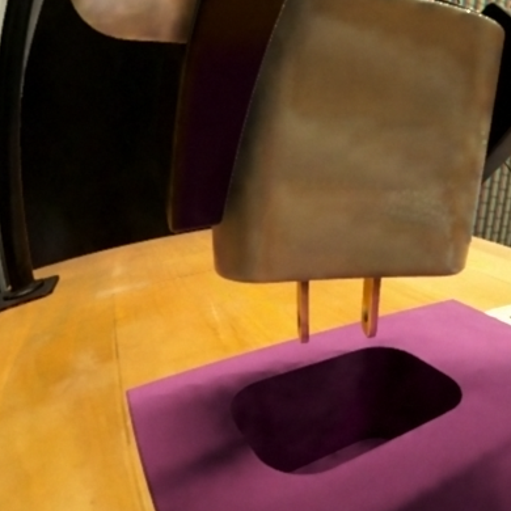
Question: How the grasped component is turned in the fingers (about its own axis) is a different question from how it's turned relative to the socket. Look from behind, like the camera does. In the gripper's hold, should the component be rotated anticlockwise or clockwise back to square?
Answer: It should be rotated anticlockwise by 20 degrees.
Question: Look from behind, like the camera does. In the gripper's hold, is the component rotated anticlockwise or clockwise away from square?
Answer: It's rotated clockwise by 20 degrees.
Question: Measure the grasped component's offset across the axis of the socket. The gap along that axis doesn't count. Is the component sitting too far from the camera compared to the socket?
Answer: Yes
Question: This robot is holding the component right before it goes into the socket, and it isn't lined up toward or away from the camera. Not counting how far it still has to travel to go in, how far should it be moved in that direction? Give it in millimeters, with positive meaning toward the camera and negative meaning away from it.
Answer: +2 mm
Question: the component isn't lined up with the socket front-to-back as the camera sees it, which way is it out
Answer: back, away from the camera
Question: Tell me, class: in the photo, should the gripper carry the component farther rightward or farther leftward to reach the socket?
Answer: It should carry it farther rightward.
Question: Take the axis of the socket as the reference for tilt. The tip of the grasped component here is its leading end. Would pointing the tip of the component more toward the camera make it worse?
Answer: No
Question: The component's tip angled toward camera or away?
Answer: away
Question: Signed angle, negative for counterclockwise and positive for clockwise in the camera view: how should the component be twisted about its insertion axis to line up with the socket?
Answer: -20°
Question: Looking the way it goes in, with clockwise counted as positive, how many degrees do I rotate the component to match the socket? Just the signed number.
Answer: -20
